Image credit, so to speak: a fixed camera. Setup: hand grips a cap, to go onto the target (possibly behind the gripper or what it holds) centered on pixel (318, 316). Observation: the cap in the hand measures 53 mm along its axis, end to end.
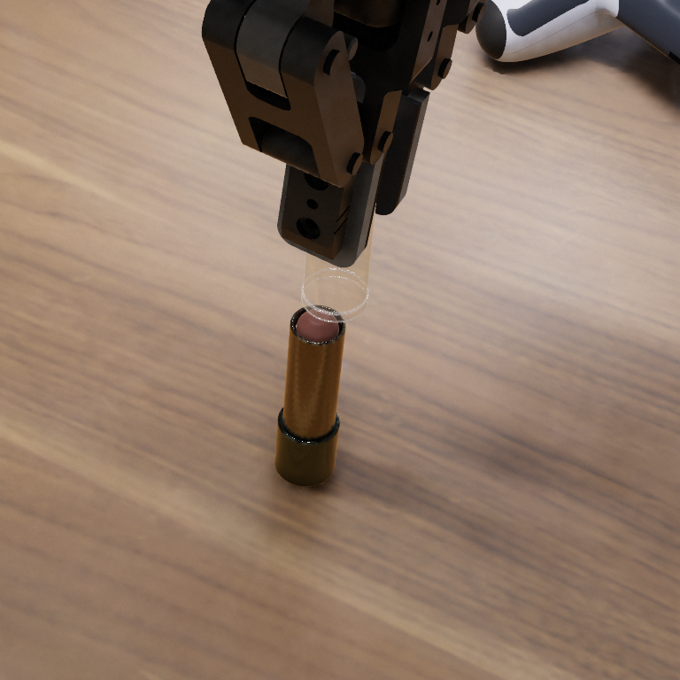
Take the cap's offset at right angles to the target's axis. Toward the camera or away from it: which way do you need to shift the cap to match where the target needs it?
Toward

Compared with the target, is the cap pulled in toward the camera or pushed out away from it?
Pushed out

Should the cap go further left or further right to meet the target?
left
